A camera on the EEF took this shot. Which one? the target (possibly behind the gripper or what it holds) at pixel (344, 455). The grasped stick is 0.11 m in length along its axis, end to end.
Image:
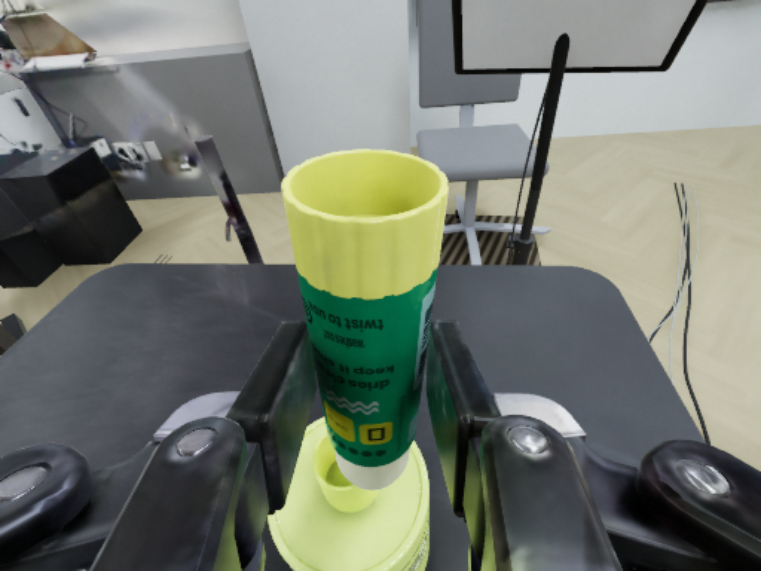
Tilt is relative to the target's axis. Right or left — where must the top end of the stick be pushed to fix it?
It must be pushed to the left.
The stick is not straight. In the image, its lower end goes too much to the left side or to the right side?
left
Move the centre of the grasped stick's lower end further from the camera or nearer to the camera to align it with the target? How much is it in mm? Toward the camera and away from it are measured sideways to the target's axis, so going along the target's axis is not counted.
19.1 mm further
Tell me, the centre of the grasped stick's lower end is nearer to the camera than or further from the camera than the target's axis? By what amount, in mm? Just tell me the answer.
19.1 mm nearer
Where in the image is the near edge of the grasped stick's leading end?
(382, 489)
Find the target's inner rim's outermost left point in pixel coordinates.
(315, 465)
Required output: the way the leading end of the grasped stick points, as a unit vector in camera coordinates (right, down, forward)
[0.00, 0.76, 0.65]
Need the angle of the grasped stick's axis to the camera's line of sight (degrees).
24
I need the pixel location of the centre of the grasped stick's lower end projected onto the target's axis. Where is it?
(333, 420)
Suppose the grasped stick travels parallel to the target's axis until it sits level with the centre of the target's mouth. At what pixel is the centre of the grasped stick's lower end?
(379, 488)
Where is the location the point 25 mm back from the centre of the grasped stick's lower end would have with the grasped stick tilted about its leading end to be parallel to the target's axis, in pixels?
(365, 421)
